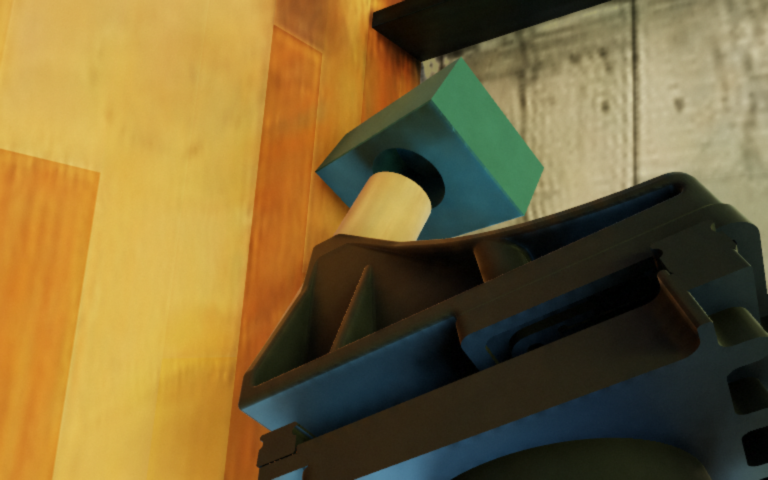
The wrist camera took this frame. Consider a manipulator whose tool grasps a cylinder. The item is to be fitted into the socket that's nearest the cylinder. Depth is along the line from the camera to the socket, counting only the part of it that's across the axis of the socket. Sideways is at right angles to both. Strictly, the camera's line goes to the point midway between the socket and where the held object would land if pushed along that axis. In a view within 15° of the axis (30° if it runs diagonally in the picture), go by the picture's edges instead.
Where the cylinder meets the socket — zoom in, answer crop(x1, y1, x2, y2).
crop(350, 120, 480, 250)
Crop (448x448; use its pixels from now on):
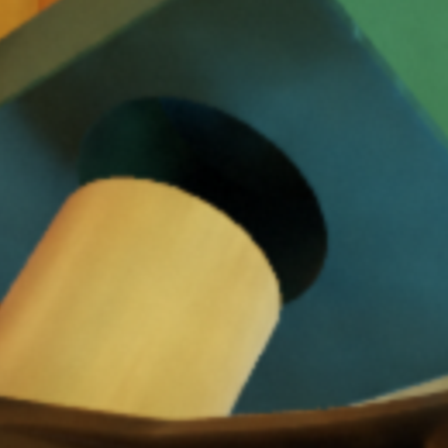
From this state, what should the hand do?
Swing the cylinder's back end 2° left and 4° toward the camera, pivoting on its leading end. Then push it straight in.
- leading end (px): (170, 263)
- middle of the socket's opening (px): (199, 209)
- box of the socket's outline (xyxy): [77, 97, 327, 310]
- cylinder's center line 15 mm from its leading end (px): (116, 356)
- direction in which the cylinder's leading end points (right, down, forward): [0.42, -0.76, 0.50]
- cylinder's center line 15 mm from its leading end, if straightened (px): (115, 349)
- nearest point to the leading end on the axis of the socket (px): (165, 261)
